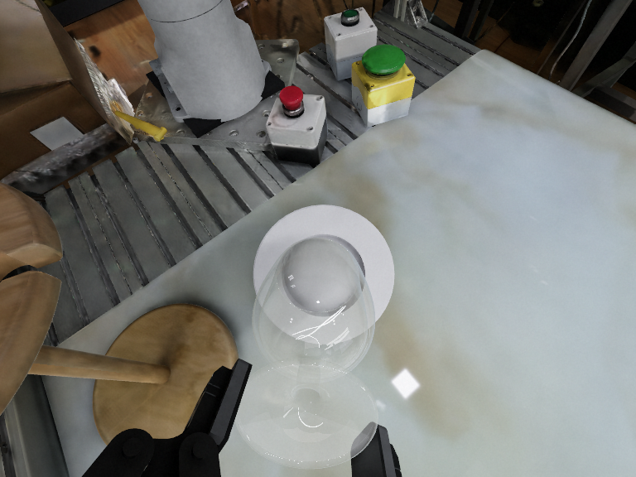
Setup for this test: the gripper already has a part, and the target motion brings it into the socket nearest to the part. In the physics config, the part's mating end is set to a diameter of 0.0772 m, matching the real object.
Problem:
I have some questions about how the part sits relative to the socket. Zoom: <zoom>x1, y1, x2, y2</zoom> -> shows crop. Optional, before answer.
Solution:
<zoom>160, 110, 460, 410</zoom>
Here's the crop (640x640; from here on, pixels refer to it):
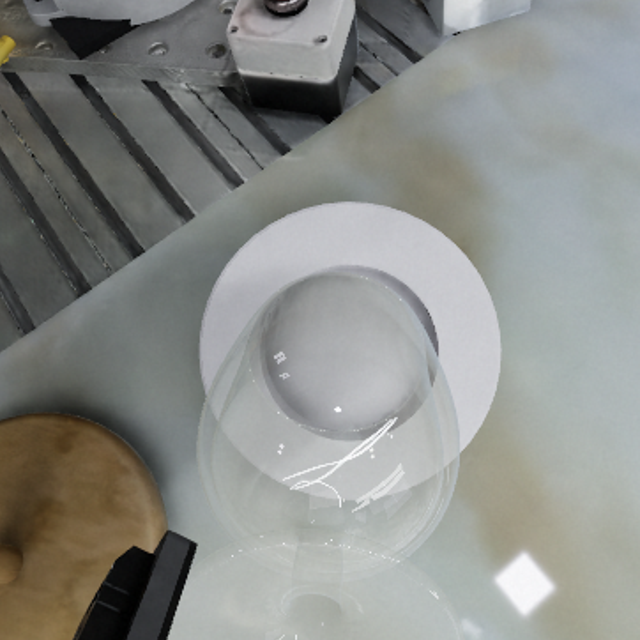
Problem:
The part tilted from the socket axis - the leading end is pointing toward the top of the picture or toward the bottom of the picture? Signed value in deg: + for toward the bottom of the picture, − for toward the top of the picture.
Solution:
-15
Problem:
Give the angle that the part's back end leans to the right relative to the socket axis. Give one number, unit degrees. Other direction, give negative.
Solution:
-1
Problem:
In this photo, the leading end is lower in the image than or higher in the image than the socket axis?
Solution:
higher
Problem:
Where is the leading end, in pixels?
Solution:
(336, 355)
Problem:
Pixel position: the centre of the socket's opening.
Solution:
(349, 354)
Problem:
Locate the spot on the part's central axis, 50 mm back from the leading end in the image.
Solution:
(330, 424)
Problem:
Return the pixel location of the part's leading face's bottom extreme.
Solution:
(337, 433)
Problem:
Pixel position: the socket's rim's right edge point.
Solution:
(439, 354)
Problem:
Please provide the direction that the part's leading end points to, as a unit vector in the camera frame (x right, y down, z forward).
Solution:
[0.04, -0.34, 0.94]
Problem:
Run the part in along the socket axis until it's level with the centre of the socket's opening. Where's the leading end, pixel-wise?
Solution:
(338, 340)
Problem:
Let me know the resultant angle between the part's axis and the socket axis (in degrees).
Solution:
15 degrees
